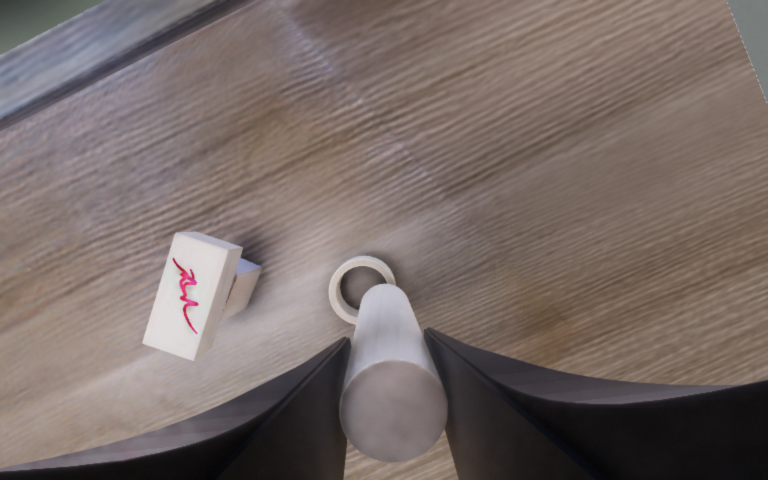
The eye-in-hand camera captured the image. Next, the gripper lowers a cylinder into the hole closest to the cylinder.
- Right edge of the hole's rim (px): (389, 296)

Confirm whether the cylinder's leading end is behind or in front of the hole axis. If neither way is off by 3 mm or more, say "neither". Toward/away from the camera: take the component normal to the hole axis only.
Behind

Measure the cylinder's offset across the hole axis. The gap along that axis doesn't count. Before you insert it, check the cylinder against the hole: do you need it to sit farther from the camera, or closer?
Closer
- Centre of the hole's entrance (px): (362, 292)
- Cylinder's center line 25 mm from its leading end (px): (386, 323)
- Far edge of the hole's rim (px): (358, 318)
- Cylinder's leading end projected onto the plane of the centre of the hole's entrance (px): (385, 306)
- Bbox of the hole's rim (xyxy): [335, 265, 389, 318]
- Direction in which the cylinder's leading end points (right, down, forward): [-0.02, -0.06, 1.00]

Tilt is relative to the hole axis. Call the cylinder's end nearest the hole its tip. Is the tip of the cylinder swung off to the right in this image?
No.

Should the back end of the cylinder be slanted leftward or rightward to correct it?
It should be slanted leftward.
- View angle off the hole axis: 15.0°
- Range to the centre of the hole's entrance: 17.2 cm
